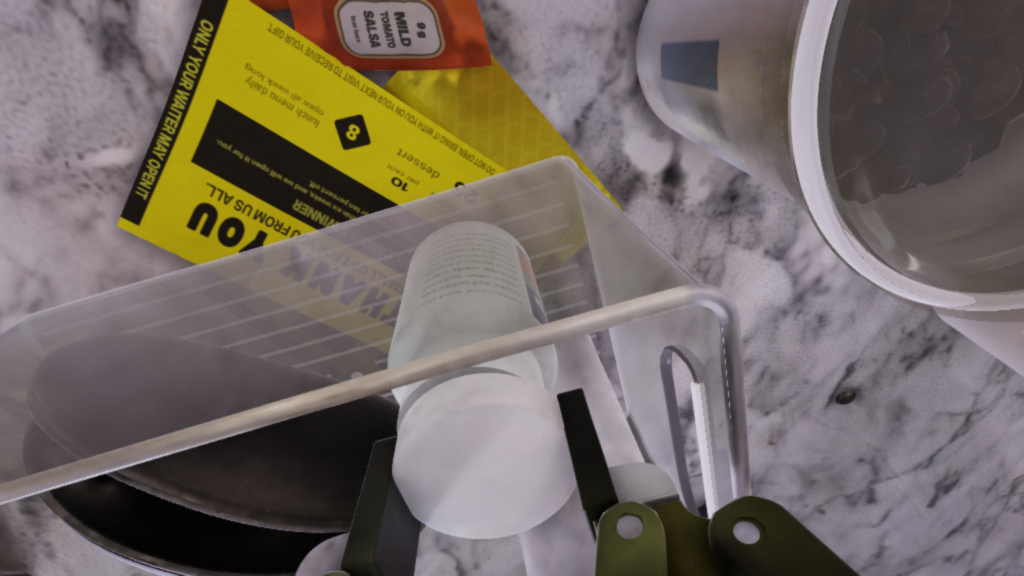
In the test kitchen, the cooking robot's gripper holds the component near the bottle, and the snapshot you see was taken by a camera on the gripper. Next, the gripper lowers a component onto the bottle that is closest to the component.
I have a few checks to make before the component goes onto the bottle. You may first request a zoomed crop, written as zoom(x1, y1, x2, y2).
zoom(320, 296, 600, 576)
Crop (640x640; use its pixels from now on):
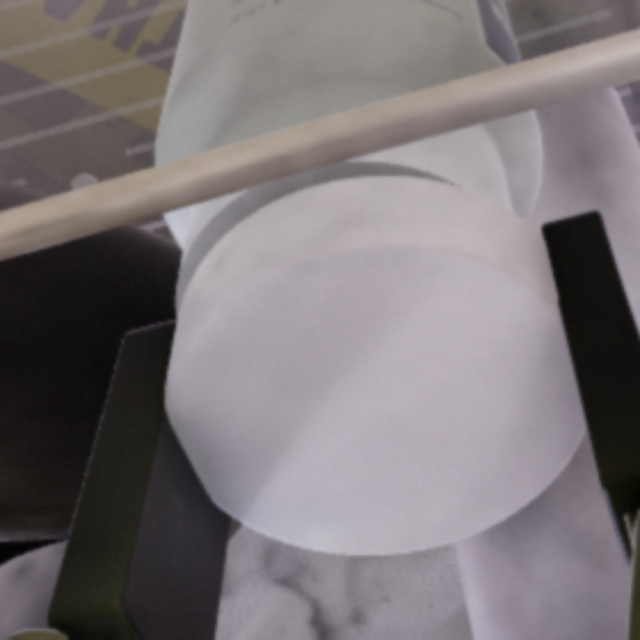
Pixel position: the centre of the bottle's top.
[354, 307]
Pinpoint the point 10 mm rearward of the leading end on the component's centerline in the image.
[382, 405]
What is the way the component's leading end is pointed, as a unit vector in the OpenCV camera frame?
[-0.08, -0.43, 0.90]
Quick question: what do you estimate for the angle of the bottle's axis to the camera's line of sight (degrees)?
42
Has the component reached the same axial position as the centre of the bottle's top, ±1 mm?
Yes
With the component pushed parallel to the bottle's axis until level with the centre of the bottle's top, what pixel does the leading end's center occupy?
[379, 335]
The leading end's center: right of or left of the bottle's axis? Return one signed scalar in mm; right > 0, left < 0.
3
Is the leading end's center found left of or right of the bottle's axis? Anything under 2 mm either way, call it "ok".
Right
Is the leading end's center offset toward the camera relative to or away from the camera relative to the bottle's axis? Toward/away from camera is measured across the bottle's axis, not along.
Away
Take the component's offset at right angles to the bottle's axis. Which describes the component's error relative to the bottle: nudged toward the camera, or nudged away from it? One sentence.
It's nudged away from the camera.
